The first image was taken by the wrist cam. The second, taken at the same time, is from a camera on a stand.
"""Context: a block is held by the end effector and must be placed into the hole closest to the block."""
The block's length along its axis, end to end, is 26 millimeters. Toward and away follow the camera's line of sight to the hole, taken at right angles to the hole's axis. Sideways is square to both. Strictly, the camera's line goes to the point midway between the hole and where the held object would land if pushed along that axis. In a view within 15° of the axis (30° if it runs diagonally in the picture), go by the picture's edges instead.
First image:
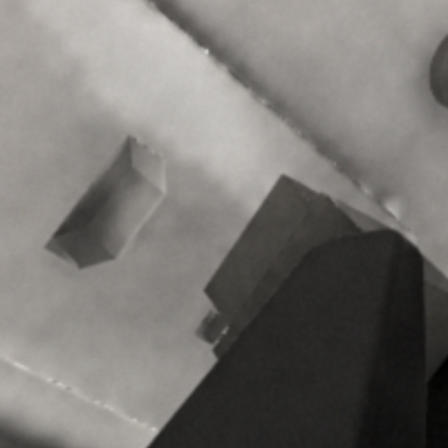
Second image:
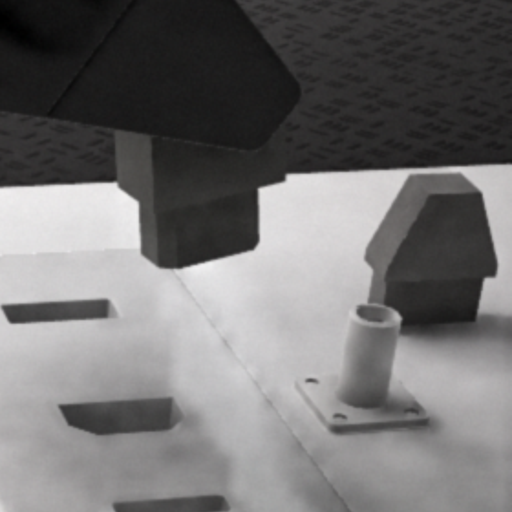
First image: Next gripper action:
Swing the block's back end 8 deg up in the image, pivoting on its leading end. Move the block 9.1 mm down in the image and 1.2 mm towards the camera. Then push it straight in.

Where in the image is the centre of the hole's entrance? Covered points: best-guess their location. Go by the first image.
(114, 209)

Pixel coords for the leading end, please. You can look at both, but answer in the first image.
(267, 244)

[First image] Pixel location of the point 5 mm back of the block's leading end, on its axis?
(286, 266)

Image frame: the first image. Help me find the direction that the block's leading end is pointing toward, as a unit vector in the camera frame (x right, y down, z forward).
[-0.43, -0.47, 0.77]

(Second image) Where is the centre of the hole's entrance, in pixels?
(124, 415)

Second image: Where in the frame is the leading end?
(203, 250)

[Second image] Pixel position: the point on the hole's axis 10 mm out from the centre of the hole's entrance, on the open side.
(130, 357)

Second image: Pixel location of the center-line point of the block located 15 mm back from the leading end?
(200, 153)

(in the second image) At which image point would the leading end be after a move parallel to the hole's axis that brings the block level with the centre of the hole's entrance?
(183, 417)

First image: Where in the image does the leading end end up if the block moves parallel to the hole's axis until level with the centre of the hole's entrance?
(163, 163)
